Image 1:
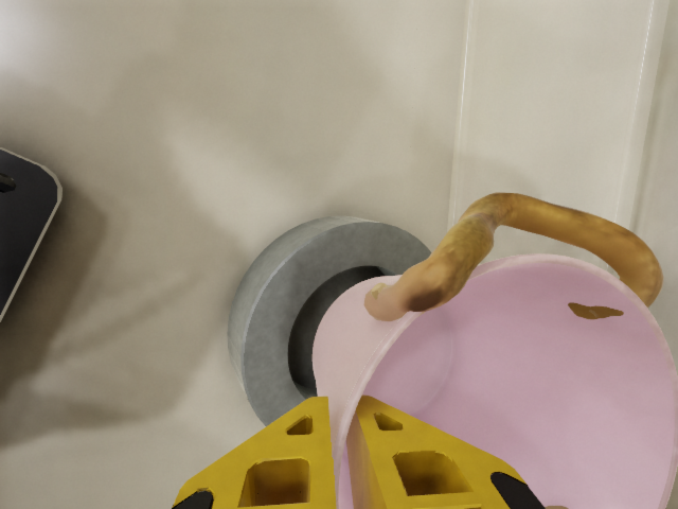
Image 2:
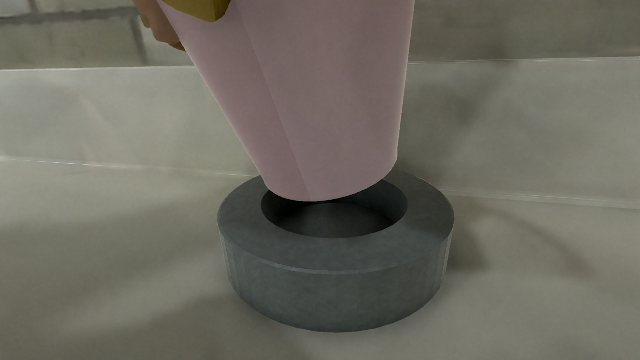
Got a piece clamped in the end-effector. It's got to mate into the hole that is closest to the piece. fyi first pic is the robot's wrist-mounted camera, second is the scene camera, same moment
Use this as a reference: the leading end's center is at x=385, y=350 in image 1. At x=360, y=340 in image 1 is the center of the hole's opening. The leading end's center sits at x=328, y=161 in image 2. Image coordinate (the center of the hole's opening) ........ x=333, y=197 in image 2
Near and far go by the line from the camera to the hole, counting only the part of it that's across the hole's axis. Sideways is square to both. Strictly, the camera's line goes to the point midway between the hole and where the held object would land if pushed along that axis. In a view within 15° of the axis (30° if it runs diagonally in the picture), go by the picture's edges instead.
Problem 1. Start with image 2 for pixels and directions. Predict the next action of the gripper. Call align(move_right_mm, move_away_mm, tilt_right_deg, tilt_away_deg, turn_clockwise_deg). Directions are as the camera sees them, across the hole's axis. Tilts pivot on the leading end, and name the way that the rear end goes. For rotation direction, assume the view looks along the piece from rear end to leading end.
align(2.2, -2.4, 10, 9, 0)
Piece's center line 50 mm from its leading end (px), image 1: x=442, y=394
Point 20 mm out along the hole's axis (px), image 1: x=382, y=356
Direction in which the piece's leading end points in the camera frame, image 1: [-0.27, -0.06, 0.96]
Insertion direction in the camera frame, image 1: [-0.46, -0.19, 0.87]
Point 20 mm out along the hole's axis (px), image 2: x=332, y=162
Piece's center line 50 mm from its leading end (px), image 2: x=307, y=61
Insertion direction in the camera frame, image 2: [0.03, 0.92, 0.39]
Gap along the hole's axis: 20 mm
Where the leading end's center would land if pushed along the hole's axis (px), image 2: x=329, y=195
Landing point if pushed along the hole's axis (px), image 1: x=363, y=335

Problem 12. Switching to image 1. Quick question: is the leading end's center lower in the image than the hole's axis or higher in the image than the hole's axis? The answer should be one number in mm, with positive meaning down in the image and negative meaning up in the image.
-3
